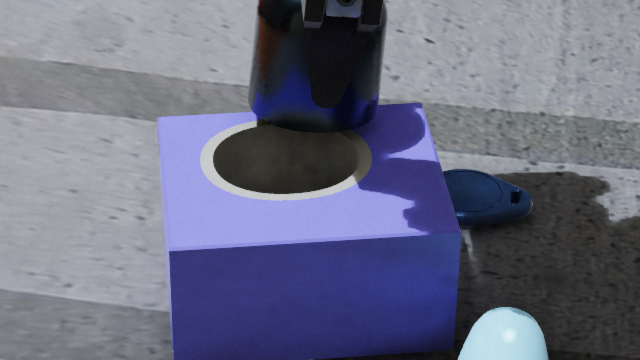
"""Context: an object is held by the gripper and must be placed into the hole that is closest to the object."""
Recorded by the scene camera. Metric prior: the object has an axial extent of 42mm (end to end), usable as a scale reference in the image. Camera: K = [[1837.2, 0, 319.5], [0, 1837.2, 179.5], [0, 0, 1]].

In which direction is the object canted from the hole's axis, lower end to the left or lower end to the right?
left
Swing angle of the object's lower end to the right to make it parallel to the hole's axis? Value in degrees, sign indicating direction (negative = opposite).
5
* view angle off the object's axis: 58°
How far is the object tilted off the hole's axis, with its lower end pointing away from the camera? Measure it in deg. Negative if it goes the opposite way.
0
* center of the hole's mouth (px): [286, 157]
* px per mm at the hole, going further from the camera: 2.0
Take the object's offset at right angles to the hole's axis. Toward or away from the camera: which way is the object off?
Away from the camera
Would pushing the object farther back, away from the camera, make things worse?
Yes
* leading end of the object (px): [312, 103]
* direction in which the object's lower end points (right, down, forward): [-0.09, 0.82, 0.56]
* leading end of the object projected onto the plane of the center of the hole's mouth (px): [312, 121]
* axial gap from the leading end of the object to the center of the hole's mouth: 6.1 mm
